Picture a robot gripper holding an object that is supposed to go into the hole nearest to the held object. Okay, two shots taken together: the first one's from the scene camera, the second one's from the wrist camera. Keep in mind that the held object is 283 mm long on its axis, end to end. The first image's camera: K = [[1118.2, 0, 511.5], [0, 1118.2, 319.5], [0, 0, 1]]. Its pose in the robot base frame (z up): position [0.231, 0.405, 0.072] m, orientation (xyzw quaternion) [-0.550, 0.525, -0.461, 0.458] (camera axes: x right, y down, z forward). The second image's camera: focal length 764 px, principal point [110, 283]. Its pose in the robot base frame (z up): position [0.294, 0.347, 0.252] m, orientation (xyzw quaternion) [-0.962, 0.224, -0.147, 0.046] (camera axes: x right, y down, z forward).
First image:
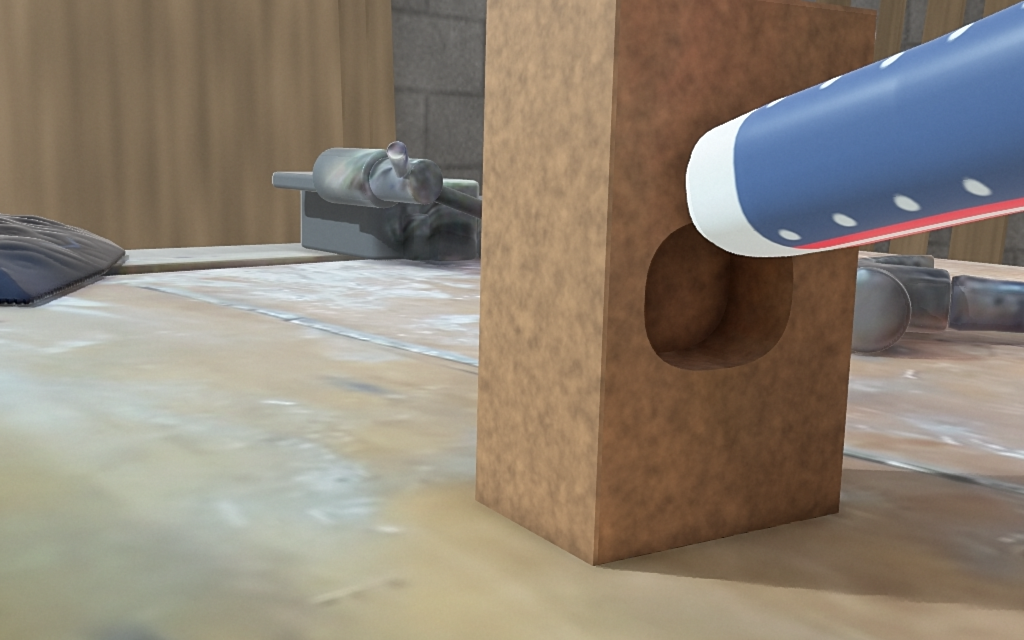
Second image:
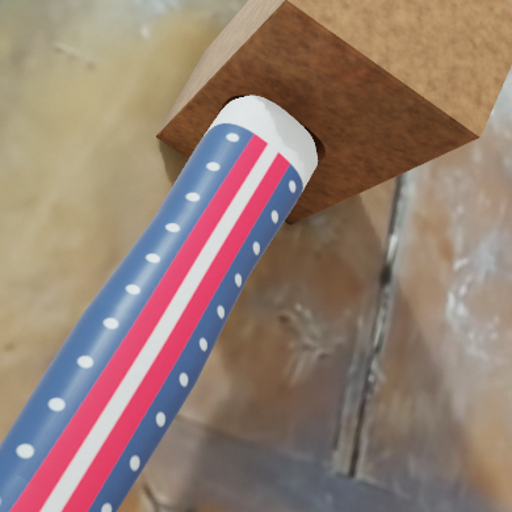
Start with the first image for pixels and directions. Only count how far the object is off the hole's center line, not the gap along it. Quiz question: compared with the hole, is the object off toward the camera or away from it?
Toward it

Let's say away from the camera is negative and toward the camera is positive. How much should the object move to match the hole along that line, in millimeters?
-7 mm

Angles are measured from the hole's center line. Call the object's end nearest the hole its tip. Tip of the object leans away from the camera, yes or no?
Yes

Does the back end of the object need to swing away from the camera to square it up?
Yes

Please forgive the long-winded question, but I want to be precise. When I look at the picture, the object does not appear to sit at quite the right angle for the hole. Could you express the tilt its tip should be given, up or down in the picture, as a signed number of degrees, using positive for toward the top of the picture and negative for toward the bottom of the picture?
+12.4°

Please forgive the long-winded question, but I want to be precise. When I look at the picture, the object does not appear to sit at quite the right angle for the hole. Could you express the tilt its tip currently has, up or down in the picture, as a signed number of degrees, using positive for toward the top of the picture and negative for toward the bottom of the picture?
-12.4°
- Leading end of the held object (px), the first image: [749, 194]
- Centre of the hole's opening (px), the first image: [722, 294]
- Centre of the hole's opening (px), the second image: [271, 133]
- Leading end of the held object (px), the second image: [274, 130]
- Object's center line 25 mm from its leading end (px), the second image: [237, 187]
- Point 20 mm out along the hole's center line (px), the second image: [243, 184]
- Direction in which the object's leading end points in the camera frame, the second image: [0.50, -0.71, 0.50]
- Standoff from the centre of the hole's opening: 10 mm
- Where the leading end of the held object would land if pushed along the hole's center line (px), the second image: [288, 103]
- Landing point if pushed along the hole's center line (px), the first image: [709, 191]
